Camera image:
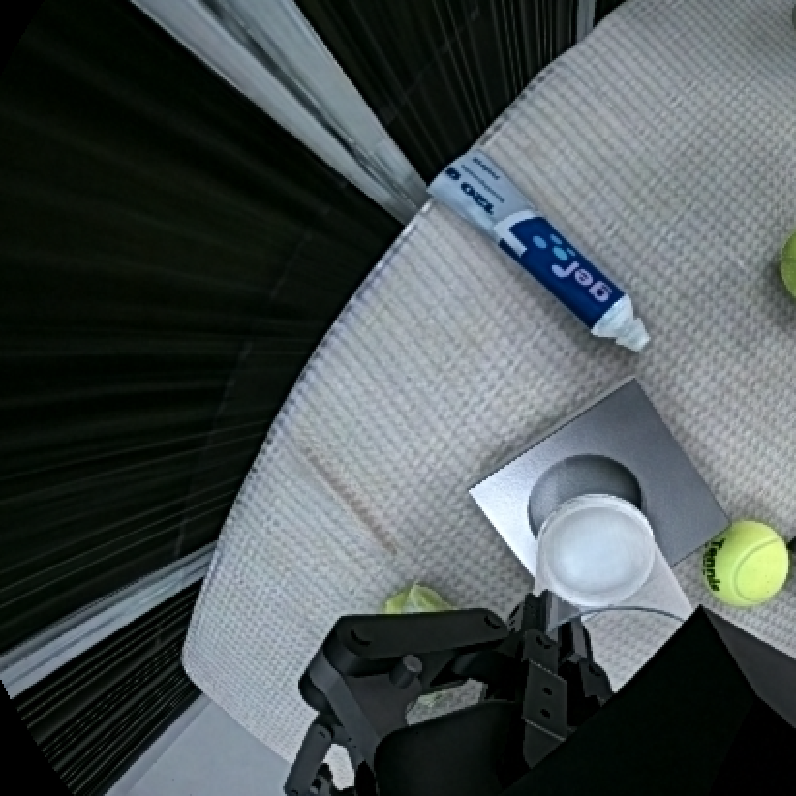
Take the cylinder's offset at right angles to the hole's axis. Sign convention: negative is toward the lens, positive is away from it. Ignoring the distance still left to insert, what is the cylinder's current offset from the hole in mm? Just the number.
23.1

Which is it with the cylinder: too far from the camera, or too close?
Too far from the camera, 23.1 mm.

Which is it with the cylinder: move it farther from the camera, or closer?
Move it closer to the camera, 23.1 mm.
